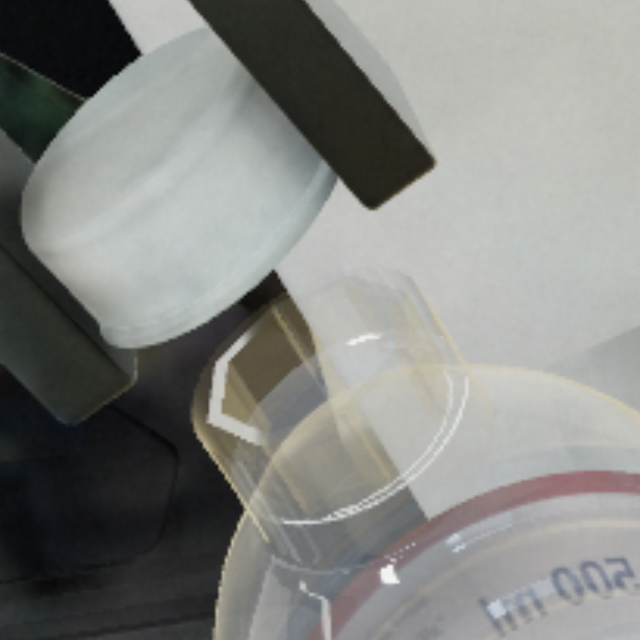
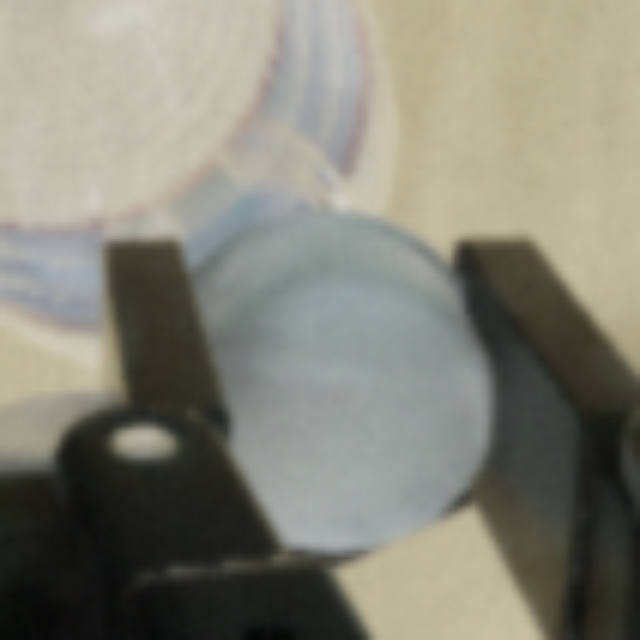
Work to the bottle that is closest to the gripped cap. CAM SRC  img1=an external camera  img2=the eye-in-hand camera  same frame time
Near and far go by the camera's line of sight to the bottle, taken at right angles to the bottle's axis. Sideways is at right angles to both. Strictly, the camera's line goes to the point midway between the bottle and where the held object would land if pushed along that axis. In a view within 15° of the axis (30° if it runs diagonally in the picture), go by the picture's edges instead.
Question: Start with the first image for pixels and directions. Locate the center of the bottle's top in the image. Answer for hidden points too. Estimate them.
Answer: x=307, y=356

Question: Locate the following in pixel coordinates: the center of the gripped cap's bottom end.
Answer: x=216, y=220

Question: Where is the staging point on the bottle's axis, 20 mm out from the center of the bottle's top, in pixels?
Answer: x=206, y=195

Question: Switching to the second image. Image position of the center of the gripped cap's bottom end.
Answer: x=316, y=356

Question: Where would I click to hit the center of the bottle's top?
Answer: x=261, y=276

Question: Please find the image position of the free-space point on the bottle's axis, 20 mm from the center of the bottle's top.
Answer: x=331, y=367

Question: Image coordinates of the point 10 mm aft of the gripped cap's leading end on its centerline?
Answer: x=336, y=408

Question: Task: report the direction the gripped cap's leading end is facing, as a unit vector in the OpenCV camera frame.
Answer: [0.02, -0.30, 0.95]

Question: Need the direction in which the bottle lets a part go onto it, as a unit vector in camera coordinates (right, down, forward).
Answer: [-0.16, -0.31, 0.94]

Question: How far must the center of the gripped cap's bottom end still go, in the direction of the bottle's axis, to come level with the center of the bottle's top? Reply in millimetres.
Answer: 17 mm

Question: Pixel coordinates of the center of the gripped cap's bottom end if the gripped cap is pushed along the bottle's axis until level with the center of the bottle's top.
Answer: x=257, y=277

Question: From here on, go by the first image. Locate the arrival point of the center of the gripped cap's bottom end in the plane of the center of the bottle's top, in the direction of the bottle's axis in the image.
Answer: x=304, y=359

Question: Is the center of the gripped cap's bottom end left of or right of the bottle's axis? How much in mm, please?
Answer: 0 mm

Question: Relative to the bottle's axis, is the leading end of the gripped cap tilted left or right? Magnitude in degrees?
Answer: Right, 10°

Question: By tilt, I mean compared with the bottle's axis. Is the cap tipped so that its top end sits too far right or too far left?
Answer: left

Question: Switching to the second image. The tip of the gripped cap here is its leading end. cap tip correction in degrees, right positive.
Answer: -8

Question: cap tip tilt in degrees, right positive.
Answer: 8
